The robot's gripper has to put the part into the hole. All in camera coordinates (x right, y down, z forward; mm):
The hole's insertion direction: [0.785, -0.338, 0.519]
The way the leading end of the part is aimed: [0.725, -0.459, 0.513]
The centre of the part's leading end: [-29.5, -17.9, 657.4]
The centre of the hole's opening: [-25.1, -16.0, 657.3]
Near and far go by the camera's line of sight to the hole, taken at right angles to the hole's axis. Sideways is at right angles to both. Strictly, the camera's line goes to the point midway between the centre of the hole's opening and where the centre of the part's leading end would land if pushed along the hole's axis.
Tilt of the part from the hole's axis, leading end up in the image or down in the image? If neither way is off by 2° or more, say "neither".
up

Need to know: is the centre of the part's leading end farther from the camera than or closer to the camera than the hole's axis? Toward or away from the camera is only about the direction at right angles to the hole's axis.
farther

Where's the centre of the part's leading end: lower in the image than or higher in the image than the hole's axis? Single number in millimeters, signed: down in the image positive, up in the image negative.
-3.5

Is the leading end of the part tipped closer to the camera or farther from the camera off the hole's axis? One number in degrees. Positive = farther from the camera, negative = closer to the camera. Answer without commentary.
0
